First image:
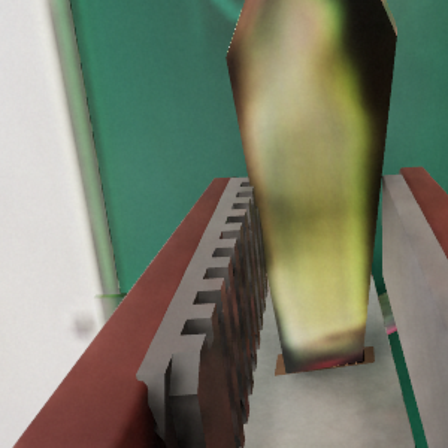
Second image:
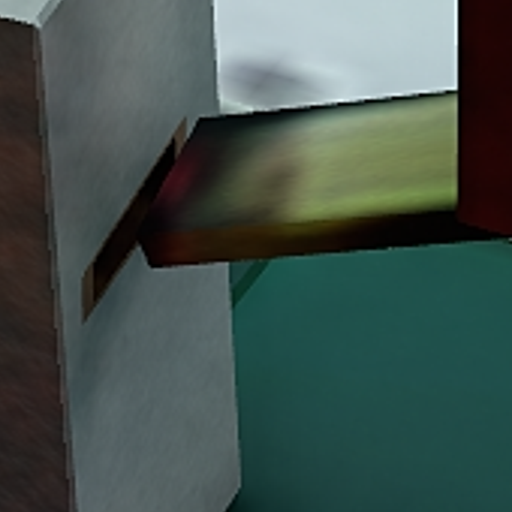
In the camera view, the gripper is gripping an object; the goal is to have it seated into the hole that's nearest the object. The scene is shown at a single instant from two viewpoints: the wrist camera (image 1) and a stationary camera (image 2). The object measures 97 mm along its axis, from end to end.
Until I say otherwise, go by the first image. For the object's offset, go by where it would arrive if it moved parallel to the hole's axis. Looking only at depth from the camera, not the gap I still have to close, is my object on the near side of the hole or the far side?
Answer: It's on the near side.
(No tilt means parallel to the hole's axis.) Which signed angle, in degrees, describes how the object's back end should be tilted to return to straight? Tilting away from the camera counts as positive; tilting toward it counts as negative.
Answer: +21°
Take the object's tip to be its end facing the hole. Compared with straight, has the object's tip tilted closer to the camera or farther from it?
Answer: Farther from the camera.
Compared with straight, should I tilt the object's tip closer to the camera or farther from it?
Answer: Closer to the camera.
